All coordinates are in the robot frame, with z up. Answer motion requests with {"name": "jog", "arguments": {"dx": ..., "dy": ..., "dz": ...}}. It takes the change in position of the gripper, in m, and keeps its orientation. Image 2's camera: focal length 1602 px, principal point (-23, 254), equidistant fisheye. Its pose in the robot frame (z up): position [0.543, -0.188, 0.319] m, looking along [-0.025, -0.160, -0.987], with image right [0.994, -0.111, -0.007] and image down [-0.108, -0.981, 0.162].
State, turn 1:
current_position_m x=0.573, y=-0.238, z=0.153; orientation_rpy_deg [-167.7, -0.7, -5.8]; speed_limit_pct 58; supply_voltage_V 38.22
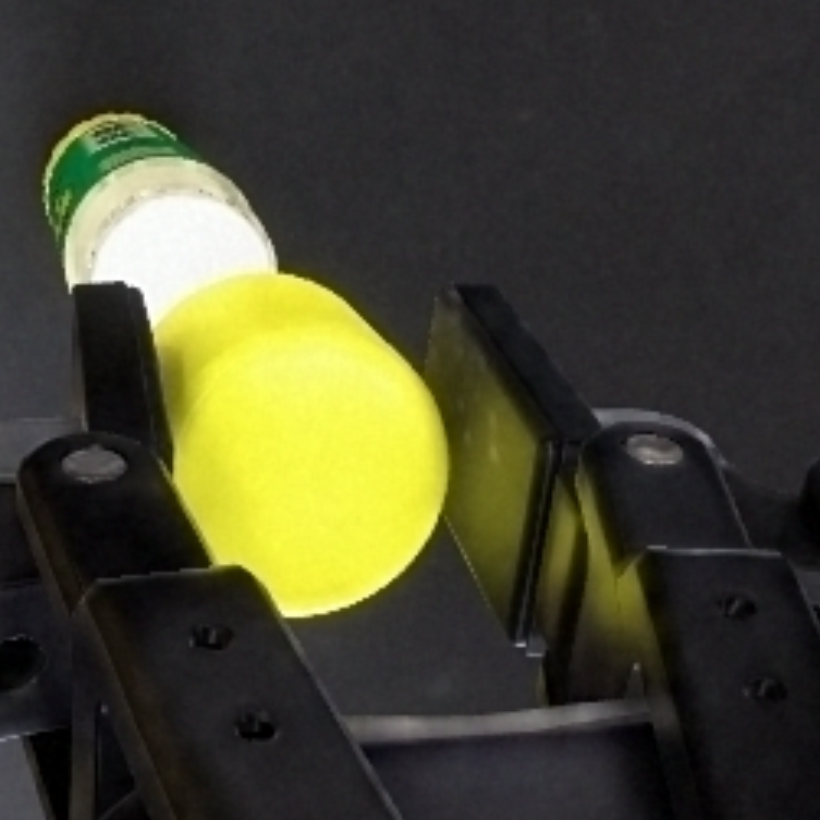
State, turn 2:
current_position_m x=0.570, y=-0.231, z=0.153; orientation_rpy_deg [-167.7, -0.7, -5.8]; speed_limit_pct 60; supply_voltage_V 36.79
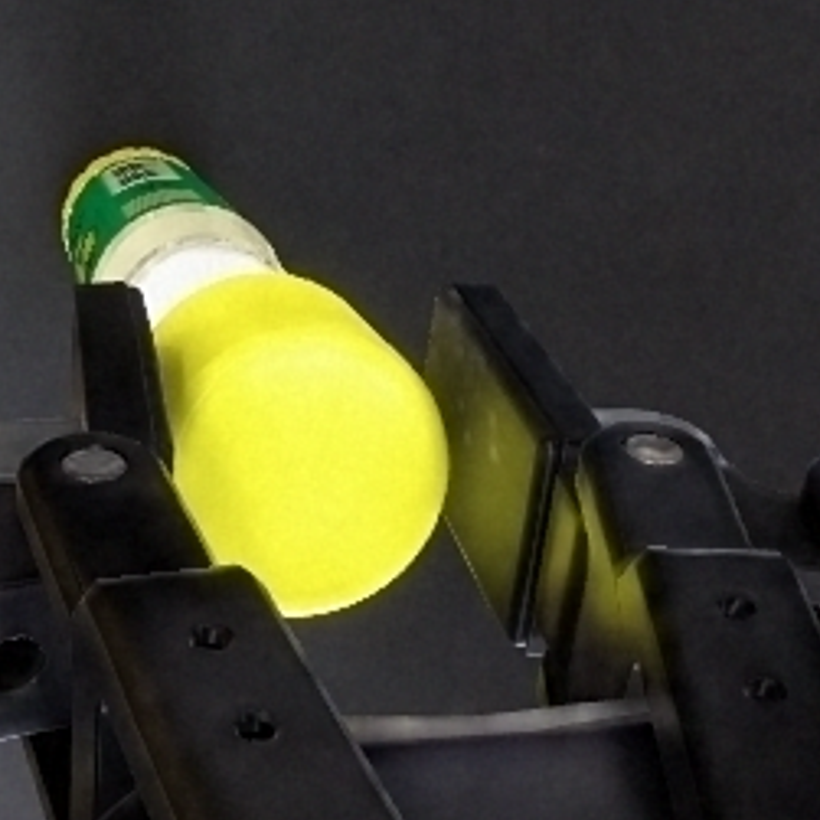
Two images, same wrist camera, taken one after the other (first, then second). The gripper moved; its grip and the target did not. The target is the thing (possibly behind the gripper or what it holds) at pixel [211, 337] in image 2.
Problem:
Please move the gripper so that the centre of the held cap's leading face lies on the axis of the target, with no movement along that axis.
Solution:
{"name": "jog", "arguments": {"dx": -0.001, "dy": 0.001, "dz": 0.000}}
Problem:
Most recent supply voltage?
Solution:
36.79 V
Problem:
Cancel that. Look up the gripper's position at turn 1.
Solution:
x=0.573, y=-0.238, z=0.153
